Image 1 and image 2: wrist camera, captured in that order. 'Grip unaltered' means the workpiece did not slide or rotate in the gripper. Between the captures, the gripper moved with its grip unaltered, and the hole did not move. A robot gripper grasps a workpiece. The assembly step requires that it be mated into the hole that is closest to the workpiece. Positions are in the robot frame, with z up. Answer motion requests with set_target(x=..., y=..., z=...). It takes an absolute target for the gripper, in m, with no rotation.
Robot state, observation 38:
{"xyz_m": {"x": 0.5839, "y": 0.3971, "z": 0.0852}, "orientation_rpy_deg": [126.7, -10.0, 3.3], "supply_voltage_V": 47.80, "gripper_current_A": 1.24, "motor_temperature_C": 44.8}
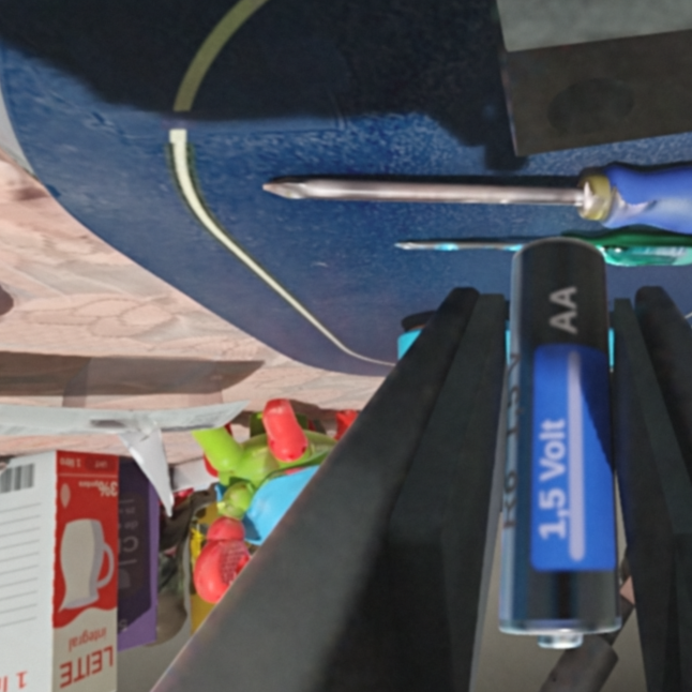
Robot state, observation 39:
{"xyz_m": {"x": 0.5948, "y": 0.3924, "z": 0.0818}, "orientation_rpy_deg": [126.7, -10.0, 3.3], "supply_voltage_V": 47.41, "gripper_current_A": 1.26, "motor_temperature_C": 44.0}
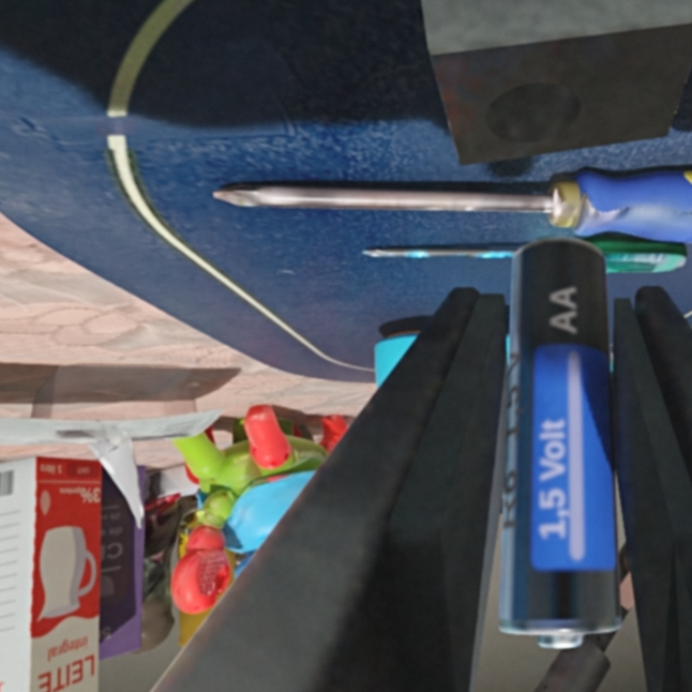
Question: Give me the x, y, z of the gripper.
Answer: {"x": 0.5948, "y": 0.3924, "z": 0.0818}
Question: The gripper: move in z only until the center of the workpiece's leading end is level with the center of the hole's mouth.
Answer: set_target(x=0.5948, y=0.3924, z=0.0553)
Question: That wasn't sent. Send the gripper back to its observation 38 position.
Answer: set_target(x=0.5839, y=0.3971, z=0.0852)
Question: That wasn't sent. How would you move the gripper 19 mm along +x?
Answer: set_target(x=0.6138, y=0.3924, z=0.0818)
